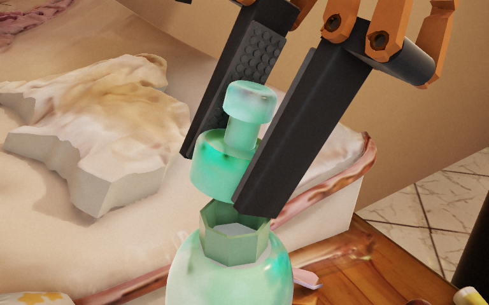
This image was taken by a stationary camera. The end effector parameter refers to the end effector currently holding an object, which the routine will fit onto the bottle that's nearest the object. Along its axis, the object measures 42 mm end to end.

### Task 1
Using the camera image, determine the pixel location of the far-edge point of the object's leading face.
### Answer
(228, 165)

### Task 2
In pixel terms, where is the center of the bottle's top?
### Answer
(234, 215)

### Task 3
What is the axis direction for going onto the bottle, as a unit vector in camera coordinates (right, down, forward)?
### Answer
[-0.06, 0.86, 0.51]

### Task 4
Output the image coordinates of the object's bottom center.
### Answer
(228, 182)

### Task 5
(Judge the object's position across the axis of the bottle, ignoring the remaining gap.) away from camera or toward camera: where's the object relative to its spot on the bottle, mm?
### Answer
away from camera, 14 mm

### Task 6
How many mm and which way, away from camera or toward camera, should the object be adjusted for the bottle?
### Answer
14 mm toward the camera.

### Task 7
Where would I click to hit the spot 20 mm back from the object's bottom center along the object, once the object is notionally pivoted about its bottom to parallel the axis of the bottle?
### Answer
(230, 140)

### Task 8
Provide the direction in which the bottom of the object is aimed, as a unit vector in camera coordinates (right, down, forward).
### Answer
[-0.25, 0.89, 0.39]

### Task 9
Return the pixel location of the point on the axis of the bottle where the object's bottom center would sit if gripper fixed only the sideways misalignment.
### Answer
(235, 203)

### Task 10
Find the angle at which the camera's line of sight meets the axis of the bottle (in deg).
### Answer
51

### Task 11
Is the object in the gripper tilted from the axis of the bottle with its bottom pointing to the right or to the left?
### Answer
left

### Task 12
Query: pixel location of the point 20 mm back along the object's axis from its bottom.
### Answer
(240, 139)

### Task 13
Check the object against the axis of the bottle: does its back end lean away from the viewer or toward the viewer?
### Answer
away

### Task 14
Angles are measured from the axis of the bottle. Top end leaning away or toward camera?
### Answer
away

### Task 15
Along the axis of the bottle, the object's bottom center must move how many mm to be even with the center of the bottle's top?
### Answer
6 mm

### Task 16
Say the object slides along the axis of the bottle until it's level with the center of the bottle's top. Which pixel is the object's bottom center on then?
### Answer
(227, 194)

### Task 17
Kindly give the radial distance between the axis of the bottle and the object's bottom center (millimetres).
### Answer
14
